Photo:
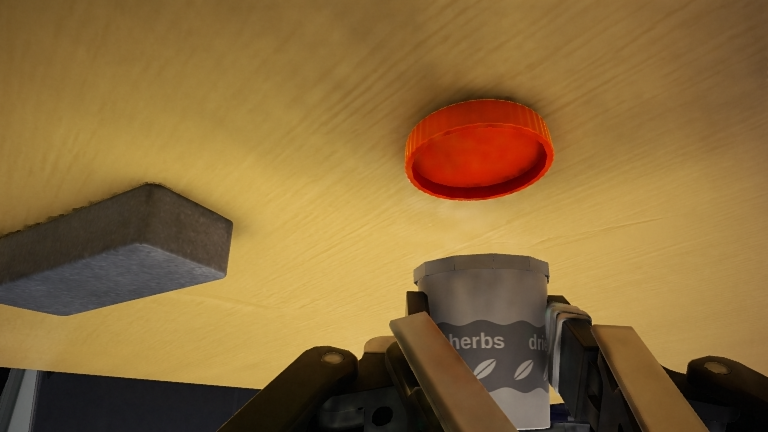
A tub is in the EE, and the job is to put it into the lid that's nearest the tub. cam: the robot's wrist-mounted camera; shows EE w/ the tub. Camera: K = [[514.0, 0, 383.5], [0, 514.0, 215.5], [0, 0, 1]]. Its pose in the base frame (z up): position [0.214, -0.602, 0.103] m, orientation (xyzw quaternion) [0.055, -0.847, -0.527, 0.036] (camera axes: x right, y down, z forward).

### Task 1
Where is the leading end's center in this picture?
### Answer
(480, 270)
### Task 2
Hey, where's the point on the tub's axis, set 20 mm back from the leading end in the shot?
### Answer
(483, 329)
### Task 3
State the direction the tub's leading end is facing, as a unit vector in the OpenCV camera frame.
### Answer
[0.01, -0.95, 0.33]
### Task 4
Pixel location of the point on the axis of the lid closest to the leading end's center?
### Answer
(487, 258)
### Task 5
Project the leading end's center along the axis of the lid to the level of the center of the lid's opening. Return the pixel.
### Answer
(472, 182)
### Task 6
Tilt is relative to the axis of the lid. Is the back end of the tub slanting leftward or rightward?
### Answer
It slants leftward.
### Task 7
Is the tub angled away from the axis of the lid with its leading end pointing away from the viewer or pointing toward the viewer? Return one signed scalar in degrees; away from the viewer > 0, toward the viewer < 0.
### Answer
-7
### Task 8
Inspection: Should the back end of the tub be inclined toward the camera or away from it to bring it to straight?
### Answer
The back end should be inclined 7° toward the camera.
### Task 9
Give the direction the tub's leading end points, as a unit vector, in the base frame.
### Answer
[0.01, -0.13, -0.99]
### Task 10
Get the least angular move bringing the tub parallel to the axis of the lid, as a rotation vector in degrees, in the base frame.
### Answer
[7, 0, 0]
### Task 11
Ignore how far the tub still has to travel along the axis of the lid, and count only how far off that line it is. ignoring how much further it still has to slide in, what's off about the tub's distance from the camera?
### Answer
it's too far
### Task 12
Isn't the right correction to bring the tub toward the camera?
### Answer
Yes
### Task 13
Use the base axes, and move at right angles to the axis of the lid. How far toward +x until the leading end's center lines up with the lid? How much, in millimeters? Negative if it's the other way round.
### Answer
+1.0
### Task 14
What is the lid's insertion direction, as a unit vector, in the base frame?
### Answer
[0.00, 0.00, -1.00]
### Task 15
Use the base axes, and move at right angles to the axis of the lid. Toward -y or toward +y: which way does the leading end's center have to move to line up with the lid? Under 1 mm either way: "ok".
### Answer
-y
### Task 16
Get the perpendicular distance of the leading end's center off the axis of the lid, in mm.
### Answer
10.9 mm
